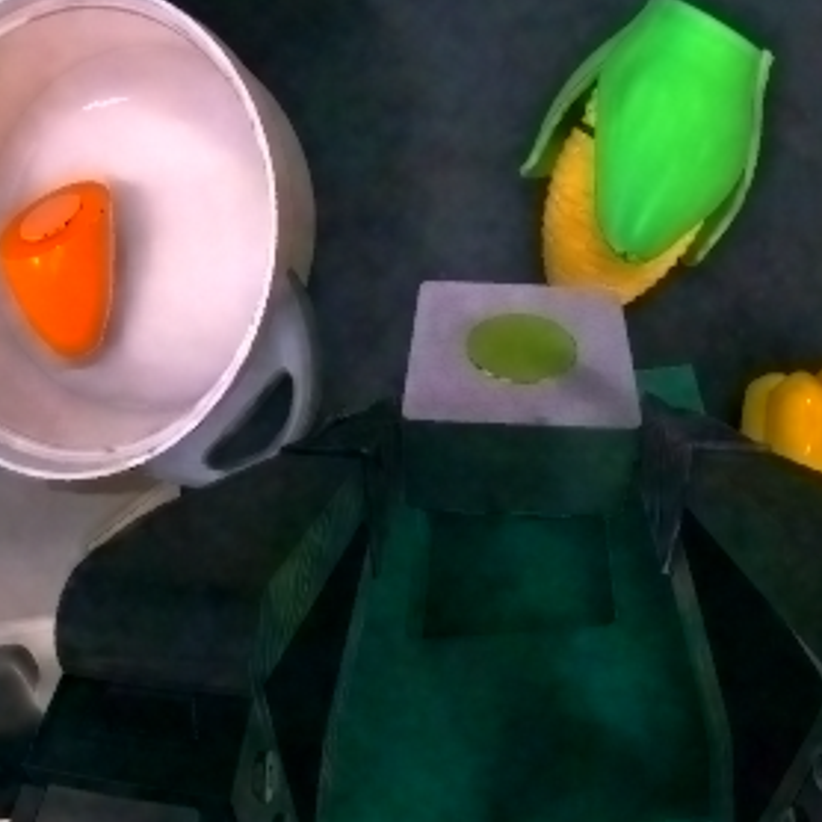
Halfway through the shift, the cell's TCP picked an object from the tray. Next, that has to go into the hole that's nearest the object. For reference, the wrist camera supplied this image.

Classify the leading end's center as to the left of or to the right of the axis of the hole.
Right
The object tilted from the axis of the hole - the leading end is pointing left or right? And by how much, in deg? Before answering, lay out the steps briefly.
Leading end at (514, 438)
20 mm back along its center line: (521, 352)
If it were straight, that would be at (498, 349)
The difference has a component of 21.7 px right
At about 6.01 px/mm, that's 21.7 / 6.01 = 3.6 mm
Its tail end leans asin(3.6 / 20) = 10° that way, so its leading end points left
Answer: 10° left
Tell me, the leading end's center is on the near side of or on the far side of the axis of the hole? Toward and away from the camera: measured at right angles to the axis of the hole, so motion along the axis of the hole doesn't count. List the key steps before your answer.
Leading end at (514, 438), hole at (509, 551)
Gap along the axis ≈ 18.7 mm
Pushed straight in, it lands at (526, 507)
Its miss has a component of 39.3 px to the far side
Scale that way ≈ 3.85 px/mm
Offset = 39.3 / 3.85 = 10.2 mm
Answer: Far side
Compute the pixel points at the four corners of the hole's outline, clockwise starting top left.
(419, 488), (601, 471), (617, 624), (403, 639)
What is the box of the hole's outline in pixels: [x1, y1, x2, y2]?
[403, 471, 617, 639]
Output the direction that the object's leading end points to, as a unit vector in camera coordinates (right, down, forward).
[-0.01, 0.77, 0.64]
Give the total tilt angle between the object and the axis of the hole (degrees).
11
